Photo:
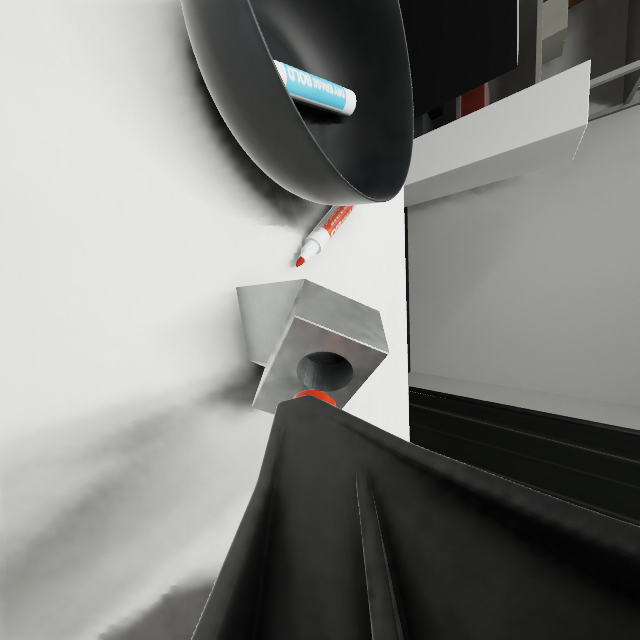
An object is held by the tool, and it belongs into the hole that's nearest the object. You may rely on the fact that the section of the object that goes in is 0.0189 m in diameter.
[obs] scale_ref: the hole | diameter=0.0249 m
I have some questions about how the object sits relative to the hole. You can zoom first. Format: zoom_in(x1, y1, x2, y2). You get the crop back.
zoom_in(240, 320, 370, 450)
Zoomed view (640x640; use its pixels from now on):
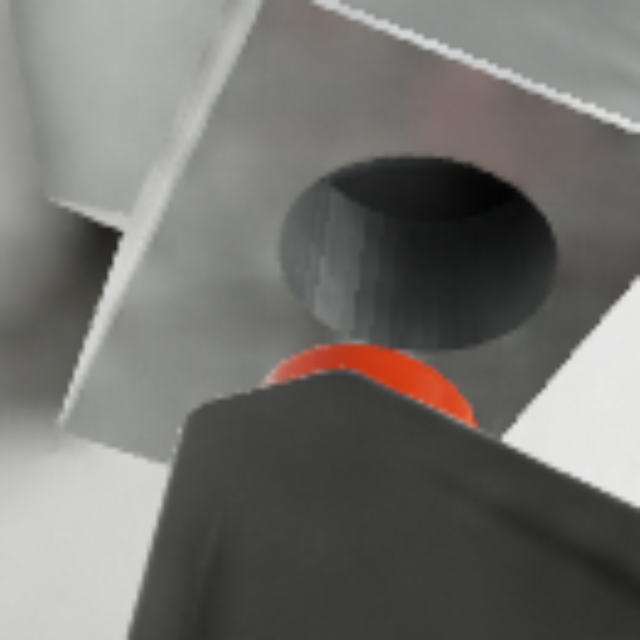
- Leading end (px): [367, 420]
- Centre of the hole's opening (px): [416, 260]
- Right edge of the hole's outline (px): [557, 273]
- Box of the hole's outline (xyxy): [277, 155, 558, 352]
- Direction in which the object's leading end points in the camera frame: [0.17, -0.51, 0.84]
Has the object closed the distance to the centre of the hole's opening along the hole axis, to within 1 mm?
No
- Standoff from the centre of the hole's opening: 18 mm
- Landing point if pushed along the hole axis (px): [385, 247]
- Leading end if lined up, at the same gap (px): [404, 434]
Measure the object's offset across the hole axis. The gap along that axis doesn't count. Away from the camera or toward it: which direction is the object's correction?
Away from the camera.
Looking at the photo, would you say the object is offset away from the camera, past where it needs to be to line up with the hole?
No
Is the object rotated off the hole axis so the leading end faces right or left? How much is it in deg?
5.9 degrees right
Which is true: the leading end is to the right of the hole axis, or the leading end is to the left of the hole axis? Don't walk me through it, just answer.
Left
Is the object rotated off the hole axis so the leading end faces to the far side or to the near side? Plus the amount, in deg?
3.4 degrees to the far side
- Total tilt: 6.8 degrees
